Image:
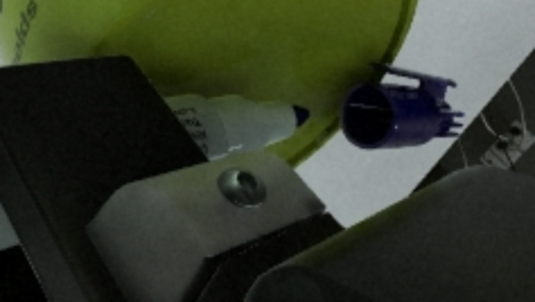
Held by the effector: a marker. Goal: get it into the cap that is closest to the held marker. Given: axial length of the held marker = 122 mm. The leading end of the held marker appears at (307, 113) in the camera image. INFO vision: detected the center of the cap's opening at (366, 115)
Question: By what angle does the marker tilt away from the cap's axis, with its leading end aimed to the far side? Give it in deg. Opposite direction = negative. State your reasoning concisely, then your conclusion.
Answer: If it were straight, the marker would be seen about 37° from end-on
It's seen about 41° from end-on
Its back end leans 41 - 37 = 4° to the far side, so its leading end points to the near side
Final answer: -4
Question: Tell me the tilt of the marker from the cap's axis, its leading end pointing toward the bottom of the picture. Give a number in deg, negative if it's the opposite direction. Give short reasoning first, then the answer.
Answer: Leading end at (307, 113)
20 mm back along its center line: (234, 130)
If it were straight, that would be at (238, 111)
The difference has a component of 19.2 px toward the bottom of the picture
At about 5.83 px/mm, that's 19.2 / 5.83 = 3.3 mm
Its back end leans asin(3.3 / 20) = 9° that way, so its leading end points toward the top of the picture
Final answer: -9
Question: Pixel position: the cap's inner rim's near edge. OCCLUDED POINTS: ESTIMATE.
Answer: (392, 115)
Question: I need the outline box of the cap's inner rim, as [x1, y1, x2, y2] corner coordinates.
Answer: [342, 86, 392, 144]
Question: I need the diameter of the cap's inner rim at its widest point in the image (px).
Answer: 58 px
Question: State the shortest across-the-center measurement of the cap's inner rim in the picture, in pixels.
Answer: 49 px
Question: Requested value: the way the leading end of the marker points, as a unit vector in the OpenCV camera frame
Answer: [0.67, -0.03, 0.74]
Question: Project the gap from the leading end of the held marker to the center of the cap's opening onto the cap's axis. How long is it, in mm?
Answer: 23.0 mm
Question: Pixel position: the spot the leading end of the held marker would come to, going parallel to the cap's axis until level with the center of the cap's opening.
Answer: (367, 114)
